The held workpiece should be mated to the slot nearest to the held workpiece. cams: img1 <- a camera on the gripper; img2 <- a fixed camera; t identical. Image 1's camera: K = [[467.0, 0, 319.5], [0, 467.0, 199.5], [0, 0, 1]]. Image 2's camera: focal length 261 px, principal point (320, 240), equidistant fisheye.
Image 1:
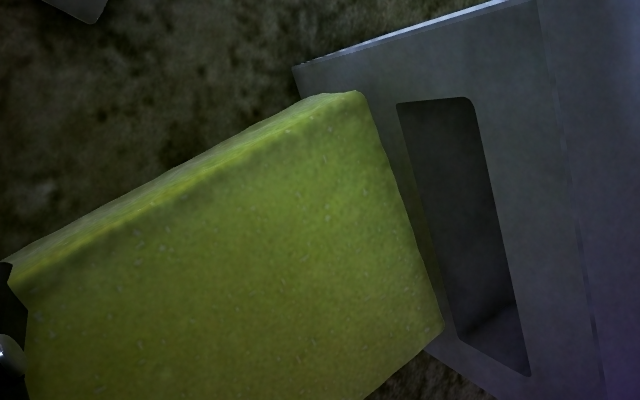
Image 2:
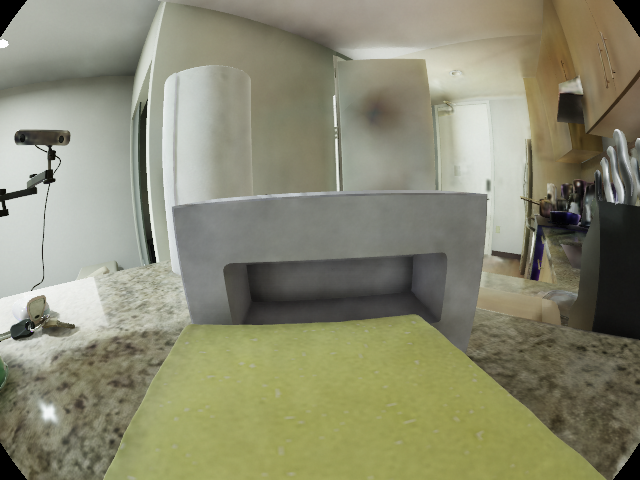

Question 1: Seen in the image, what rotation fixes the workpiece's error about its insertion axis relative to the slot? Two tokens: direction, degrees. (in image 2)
anticlockwise 3
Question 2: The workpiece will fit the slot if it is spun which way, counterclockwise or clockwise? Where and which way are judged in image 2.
counterclockwise
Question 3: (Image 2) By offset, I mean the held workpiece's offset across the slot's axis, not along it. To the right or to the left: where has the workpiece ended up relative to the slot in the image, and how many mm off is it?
To the left, 13.0 mm
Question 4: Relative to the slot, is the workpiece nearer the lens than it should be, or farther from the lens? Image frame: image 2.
Farther
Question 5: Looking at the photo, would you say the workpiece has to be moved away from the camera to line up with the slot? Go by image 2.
No
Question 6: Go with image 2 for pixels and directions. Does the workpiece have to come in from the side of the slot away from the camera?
Yes
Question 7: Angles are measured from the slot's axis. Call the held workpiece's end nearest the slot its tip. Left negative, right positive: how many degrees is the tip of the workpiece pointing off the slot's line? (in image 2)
-7°
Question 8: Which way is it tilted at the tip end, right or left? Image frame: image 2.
left
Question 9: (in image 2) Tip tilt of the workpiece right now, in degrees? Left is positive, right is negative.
+7°
